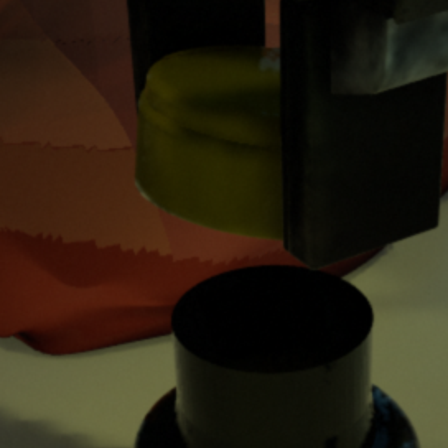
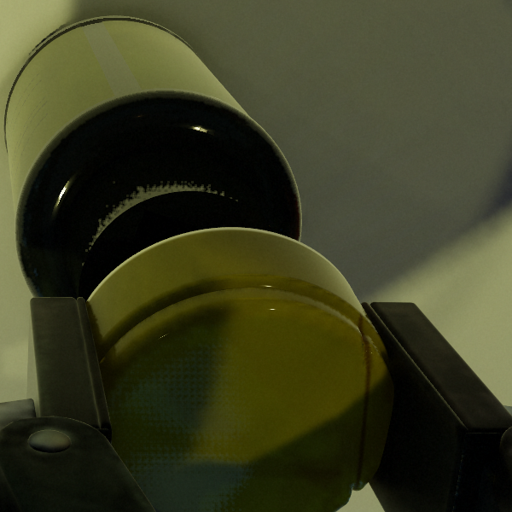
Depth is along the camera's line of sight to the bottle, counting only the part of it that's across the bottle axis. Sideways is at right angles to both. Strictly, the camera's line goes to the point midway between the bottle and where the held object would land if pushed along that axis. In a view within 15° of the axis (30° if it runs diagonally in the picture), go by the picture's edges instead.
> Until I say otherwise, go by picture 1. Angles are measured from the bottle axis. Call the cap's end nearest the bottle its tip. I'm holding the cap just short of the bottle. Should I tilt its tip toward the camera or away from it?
Away from the camera.
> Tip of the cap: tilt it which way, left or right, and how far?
9° to the right
